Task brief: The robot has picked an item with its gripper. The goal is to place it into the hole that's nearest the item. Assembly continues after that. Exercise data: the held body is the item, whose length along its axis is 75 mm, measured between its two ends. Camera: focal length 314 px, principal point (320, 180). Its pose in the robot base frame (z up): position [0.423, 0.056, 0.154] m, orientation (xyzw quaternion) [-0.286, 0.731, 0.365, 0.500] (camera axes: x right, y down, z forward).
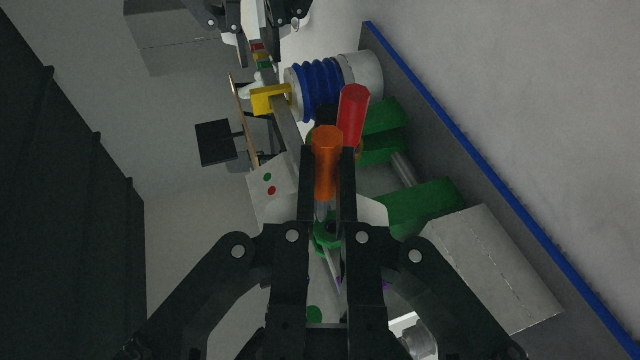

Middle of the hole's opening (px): (332, 226)
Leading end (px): (321, 220)
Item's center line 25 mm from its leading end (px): (322, 198)
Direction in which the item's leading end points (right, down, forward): [-0.03, 0.57, 0.82]
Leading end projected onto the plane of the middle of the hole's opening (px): (319, 229)

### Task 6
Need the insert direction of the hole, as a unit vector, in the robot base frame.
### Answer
[0.00, 1.00, 0.00]

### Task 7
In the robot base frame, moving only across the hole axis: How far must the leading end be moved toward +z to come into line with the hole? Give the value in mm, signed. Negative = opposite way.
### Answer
-8.2

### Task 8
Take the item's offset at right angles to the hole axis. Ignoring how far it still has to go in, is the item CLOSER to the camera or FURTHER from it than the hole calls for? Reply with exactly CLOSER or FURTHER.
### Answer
CLOSER

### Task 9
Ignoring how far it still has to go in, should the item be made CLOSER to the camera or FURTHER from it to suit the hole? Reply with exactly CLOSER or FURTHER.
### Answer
FURTHER

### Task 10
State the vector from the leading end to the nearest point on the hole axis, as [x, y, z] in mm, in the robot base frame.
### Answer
[-0.8, 0.0, -8.2]

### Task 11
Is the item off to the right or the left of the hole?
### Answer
It's off to the left.

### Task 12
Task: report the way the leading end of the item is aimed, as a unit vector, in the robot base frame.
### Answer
[-0.01, 1.00, -0.02]
